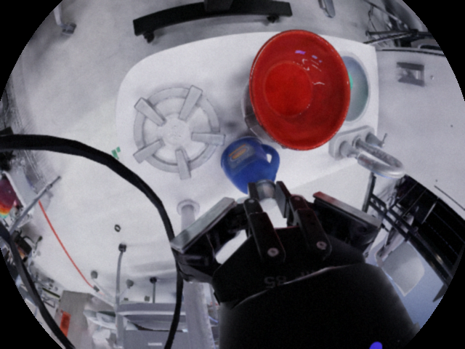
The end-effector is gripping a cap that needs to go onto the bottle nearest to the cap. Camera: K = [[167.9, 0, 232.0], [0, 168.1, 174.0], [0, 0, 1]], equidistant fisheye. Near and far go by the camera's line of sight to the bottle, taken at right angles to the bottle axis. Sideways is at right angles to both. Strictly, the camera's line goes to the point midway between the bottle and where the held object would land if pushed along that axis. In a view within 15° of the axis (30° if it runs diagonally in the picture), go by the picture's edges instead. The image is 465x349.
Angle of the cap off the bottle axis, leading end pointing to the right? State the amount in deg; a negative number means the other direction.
16
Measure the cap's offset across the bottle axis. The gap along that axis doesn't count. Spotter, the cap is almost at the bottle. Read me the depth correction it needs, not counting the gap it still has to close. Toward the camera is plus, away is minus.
-2 mm
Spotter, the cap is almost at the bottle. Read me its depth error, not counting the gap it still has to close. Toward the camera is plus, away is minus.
+2 mm
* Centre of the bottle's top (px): (260, 184)
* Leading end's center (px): (263, 188)
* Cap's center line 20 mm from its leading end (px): (266, 201)
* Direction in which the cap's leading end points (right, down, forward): [0.01, -0.61, 0.79]
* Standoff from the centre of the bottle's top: 11 mm
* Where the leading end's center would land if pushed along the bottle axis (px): (260, 182)
